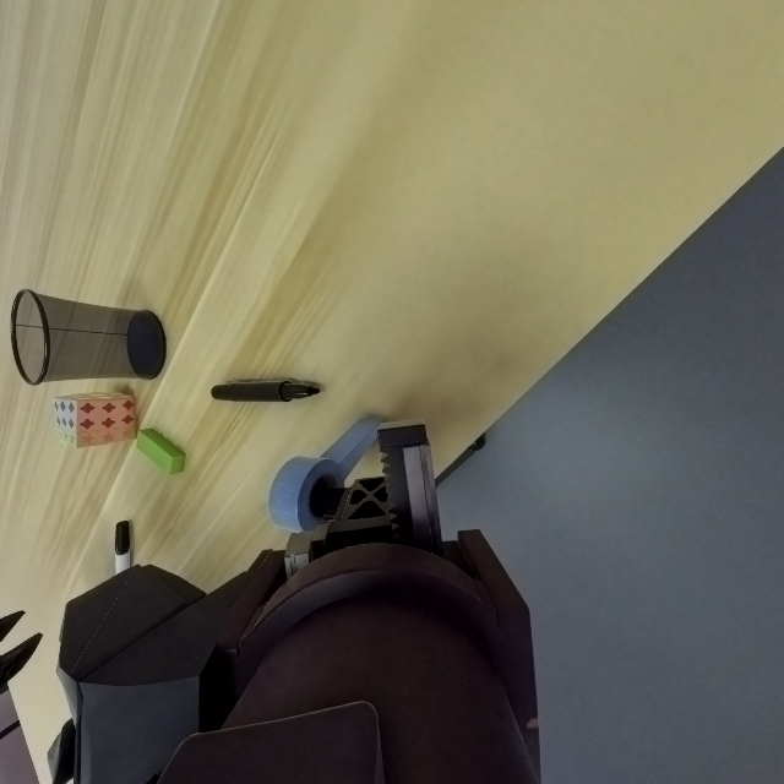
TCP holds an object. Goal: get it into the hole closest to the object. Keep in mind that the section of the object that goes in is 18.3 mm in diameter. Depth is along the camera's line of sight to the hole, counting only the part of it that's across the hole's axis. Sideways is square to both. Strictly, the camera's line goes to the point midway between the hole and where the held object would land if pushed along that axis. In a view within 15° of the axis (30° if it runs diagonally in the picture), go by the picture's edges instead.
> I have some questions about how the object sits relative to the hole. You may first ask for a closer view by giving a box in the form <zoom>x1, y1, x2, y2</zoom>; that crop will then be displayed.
<zoom>260, 440, 390, 570</zoom>
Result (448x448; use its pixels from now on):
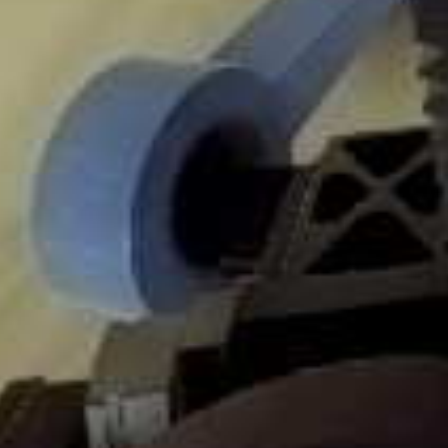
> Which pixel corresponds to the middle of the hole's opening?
(220, 194)
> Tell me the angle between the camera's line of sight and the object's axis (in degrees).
59 degrees
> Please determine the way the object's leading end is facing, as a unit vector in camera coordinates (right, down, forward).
[-0.94, 0.09, 0.33]
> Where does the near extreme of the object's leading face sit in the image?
(215, 218)
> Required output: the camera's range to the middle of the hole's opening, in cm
16.5 cm
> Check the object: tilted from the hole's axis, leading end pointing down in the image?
yes
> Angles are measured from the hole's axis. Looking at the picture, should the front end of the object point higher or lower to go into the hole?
higher
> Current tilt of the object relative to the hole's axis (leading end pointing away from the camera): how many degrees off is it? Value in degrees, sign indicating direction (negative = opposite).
-4
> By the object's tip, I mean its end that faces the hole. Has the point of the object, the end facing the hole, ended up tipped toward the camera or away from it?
Toward the camera
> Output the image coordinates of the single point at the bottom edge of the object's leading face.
(238, 290)
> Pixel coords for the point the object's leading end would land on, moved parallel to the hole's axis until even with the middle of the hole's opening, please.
(234, 222)
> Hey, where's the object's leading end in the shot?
(247, 225)
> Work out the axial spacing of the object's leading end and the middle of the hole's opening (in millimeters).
2.6 mm
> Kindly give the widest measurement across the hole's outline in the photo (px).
151 px
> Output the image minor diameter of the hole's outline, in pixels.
84 px
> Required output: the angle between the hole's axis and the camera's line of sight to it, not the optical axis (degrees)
53 degrees
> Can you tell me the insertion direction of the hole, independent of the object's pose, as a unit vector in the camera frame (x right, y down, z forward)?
[-0.90, 0.01, 0.44]
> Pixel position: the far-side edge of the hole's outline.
(259, 202)
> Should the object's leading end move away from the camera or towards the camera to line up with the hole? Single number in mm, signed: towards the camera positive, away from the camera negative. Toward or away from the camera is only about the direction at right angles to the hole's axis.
+5.3
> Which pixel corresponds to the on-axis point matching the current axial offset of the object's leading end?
(234, 196)
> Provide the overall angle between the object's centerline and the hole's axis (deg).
8 degrees
